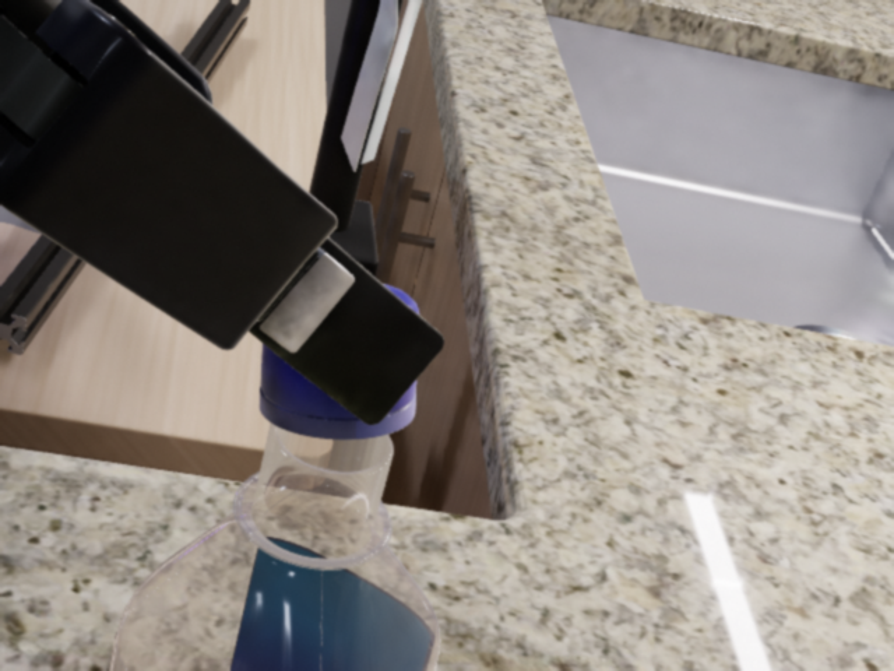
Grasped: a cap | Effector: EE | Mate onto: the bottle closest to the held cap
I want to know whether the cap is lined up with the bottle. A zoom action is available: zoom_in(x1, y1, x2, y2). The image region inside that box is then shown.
zoom_in(200, 280, 480, 560)
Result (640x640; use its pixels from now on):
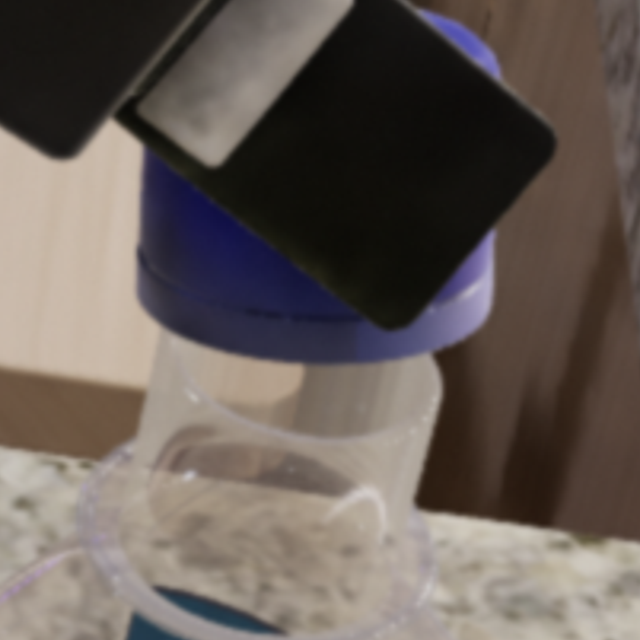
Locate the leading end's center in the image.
[313, 296]
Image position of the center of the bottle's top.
[301, 362]
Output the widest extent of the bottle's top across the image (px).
287 px
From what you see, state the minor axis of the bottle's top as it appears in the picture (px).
161 px
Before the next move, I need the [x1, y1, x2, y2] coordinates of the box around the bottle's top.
[157, 280, 441, 451]
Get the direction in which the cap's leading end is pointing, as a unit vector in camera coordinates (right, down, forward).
[-0.07, 0.94, 0.33]
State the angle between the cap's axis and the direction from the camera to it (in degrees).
67.9 degrees
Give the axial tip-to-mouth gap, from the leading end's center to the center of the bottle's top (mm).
6.9 mm
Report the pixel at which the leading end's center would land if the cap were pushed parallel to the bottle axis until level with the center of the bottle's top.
[298, 361]
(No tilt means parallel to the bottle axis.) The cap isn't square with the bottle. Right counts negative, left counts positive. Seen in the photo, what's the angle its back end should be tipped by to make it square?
-10.2°
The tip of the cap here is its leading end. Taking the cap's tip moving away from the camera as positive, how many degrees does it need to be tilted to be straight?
10.4°
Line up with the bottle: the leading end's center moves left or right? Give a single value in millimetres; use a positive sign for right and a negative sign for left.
0.3
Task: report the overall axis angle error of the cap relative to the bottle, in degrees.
14.6 degrees
